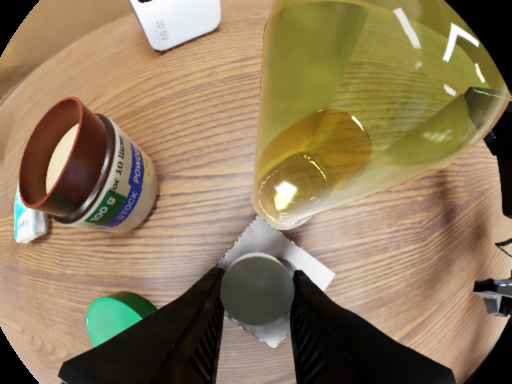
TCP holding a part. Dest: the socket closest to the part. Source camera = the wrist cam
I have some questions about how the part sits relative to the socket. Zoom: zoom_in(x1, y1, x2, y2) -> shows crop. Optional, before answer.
zoom_in(180, 190, 350, 360)
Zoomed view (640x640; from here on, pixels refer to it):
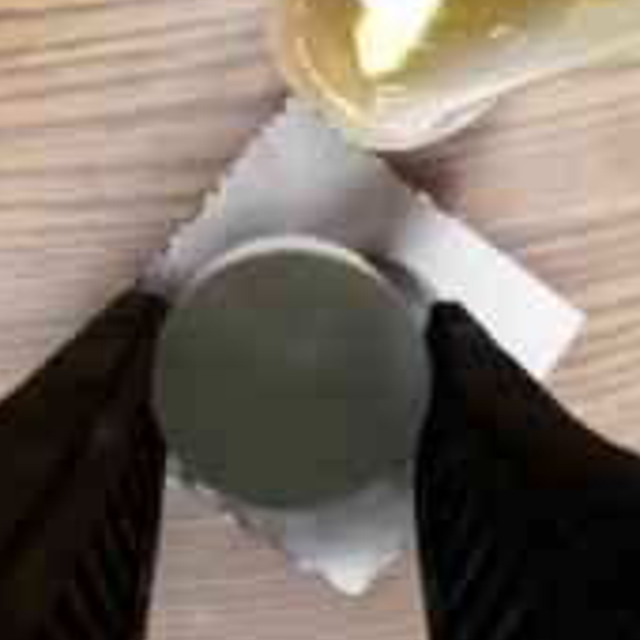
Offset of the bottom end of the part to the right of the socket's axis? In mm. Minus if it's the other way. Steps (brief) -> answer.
Leading end at [289, 352], socket at [336, 369]
Gap along the axis ≈ 1.5 mm
Pushed straight in, it lands at [288, 350]
Its miss has a component of 47.6 px left
Scale that way ≈ 6.95 px/mm
Offset = 47.6 / 6.95 = 6.8 mm
Final answer: -6.8
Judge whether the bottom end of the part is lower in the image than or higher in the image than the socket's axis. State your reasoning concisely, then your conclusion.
Leading end at [289, 352], socket at [336, 369]
Gap along the axis ≈ 1.5 mm
Pushed straight in, it lands at [288, 350]
Its miss has a component of 20.1 px toward the top of the picture
Scale that way ≈ 6.54 px/mm
Offset = 20.1 / 6.54 = 3.1 mm
Final answer: Higher
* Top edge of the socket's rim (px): [336, 245]
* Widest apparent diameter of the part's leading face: 239 px
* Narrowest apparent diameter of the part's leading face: 224 px
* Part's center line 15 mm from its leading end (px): [290, 376]
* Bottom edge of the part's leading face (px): [289, 461]
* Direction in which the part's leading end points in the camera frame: [0.00, 0.25, 0.97]
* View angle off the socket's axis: 14°
